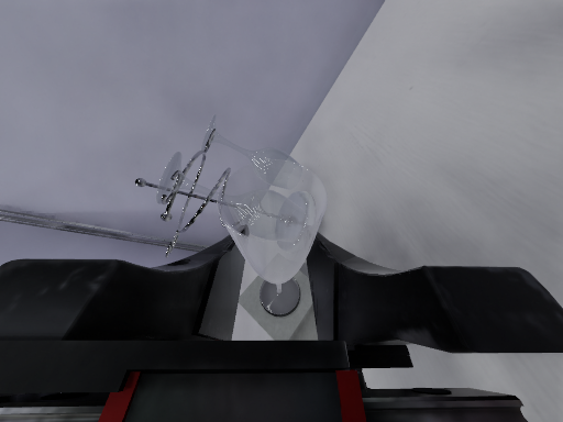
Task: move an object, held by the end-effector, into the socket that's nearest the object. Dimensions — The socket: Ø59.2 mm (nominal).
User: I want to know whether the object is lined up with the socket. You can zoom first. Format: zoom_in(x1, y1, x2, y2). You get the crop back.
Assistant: zoom_in(210, 220, 340, 350)
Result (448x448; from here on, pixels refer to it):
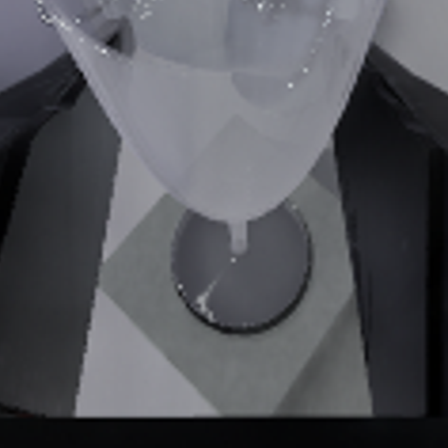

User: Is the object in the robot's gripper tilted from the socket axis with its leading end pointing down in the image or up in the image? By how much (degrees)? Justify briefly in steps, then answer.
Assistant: Leading end at (239, 248)
50 mm back along its center line: (237, 213)
If it were straight, that would be at (238, 224)
The difference has a component of 10.1 px up in the image
At about 3.06 px/mm, that's 10.1 / 3.06 = 3.3 mm
Its rear end leans asin(3.3 / 50) = 4° that way, so its leading end points down in the image
=> Down, 4°

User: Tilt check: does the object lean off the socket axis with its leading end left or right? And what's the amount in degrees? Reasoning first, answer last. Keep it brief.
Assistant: Leading end at (239, 248)
50 mm back along its center line: (237, 213)
If it were straight, that would be at (238, 224)
The difference has a component of 1.6 px left
At about 2.88 px/mm, that's 1.6 / 2.88 = 0.6 mm
Its rear end leans asin(0.6 / 50) = 1° that way, so its leading end points right
=> Right, 1°
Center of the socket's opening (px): (242, 253)
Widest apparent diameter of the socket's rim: 155 px
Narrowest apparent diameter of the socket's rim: 142 px
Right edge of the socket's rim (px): (313, 253)
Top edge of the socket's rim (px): (242, 180)
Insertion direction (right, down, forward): [0.00, 0.55, 0.83]
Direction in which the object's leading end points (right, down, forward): [0.01, 0.61, 0.80]
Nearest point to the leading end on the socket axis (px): (241, 251)
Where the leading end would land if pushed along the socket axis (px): (240, 250)
